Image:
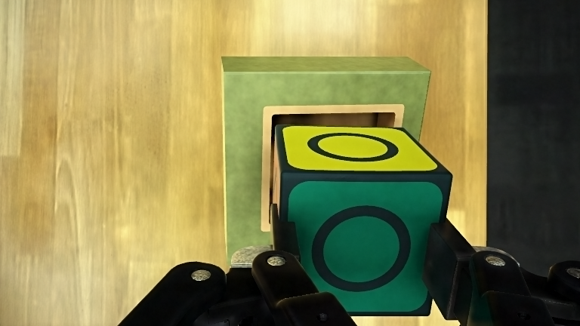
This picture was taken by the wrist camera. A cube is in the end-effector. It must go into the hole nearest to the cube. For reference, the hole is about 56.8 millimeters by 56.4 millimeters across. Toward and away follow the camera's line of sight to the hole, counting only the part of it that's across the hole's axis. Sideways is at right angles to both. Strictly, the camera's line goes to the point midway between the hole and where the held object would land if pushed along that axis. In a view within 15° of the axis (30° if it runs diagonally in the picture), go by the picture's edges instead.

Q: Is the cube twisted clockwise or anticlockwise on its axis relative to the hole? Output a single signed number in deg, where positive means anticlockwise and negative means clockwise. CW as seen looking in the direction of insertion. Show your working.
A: Across its leading end, its midline runs from [273, 184] to [397, 186]
Matched to the hole, that would run from [273, 185] to [398, 185]
So it's rolled about 1° clockwise
Answer: -1
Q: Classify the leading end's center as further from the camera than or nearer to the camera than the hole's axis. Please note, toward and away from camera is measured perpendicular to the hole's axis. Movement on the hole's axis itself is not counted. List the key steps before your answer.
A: Leading end at [336, 185], hole at [330, 170]
Gap along the axis ≈ 19.2 mm
Pushed straight in, it lands at [325, 165]
Its miss has a component of 6.3 px nearer to the camera
Scale that way ≈ 1.86 px/mm
Offset = 6.3 / 1.86 = 3.4 mm
Answer: Nearer
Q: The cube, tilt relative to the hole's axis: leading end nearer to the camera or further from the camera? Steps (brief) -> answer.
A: If it were straight, the cube would be seen about 32° from end-on
It's seen about 24° from end-on
Its tail end leans 32 - 24 = 8° nearer to the camera, so its leading end points further from the camera
Answer: Further
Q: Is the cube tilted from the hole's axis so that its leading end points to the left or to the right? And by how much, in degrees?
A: 3° right
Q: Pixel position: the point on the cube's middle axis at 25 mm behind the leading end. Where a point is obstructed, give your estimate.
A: [345, 210]
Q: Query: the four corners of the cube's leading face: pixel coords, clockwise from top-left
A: [274, 123], [405, 126], [391, 240], [271, 240]
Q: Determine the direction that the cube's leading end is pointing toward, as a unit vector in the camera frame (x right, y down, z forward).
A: [-0.06, -0.34, 0.94]
